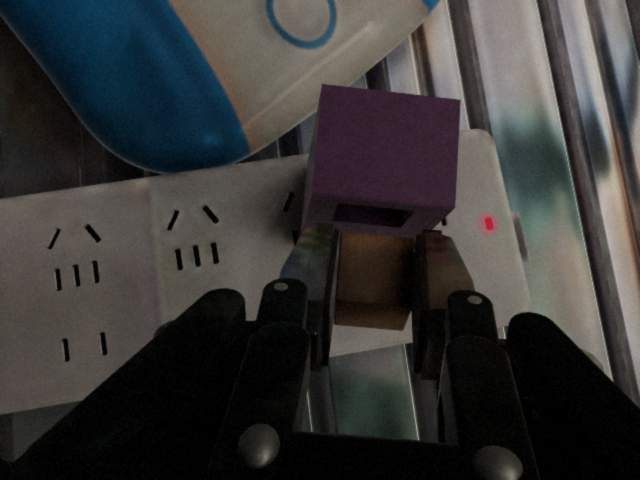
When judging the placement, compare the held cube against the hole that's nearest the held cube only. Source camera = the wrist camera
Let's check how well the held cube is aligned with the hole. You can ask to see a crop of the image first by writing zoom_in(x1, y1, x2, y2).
zoom_in(290, 180, 500, 390)
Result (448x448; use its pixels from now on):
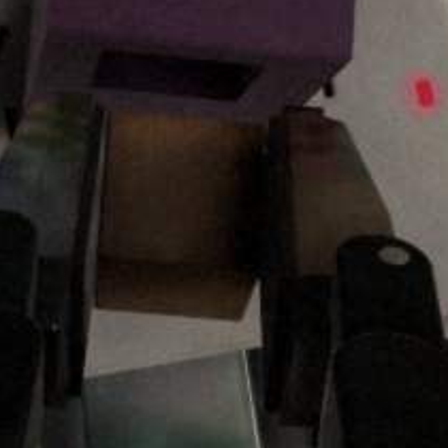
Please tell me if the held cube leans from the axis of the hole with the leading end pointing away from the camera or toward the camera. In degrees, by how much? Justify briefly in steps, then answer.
If it were straight, the held cube would be seen about 79° from end-on
It's seen about 65° from end-on
Its back end leans 79 - 65 = 14° toward the camera, so its leading end points away from the camera
Answer: Away, 14 degrees
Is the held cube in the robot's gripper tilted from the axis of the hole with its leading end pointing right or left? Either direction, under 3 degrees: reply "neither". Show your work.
Leading end at [181, 149]
10 mm back along its center line: [177, 220]
If it were straight, that would be at [175, 225]
The difference has a component of 0.7 px right
At about 7.88 px/mm, that's 0.7 / 7.88 = 0.1 mm
Its back end leans asin(0.1 / 10) = 1° that way, so its leading end points left
Answer: neither
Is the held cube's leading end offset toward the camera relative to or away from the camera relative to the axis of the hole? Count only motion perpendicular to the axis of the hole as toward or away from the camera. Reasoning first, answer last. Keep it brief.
Leading end at [181, 149], hole at [172, 76]
Gap along the axis ≈ 10.4 mm
Pushed straight in, it lands at [187, 71]
Its miss has a component of 6.7 px toward the camera
Scale that way ≈ 1.87 px/mm
Offset = 6.7 / 1.87 = 3.6 mm
Answer: Toward
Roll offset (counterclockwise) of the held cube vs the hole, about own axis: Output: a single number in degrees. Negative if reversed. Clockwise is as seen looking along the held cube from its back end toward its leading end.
5
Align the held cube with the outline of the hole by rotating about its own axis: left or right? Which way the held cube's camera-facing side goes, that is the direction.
Right
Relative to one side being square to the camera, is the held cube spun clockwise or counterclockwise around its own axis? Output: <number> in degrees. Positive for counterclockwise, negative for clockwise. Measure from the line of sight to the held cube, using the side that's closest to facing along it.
-3
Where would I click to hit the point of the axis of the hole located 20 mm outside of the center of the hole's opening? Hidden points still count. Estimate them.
[161, 225]
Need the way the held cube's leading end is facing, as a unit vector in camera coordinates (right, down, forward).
[0.09, -0.90, 0.43]
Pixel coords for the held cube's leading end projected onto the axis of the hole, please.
[166, 153]
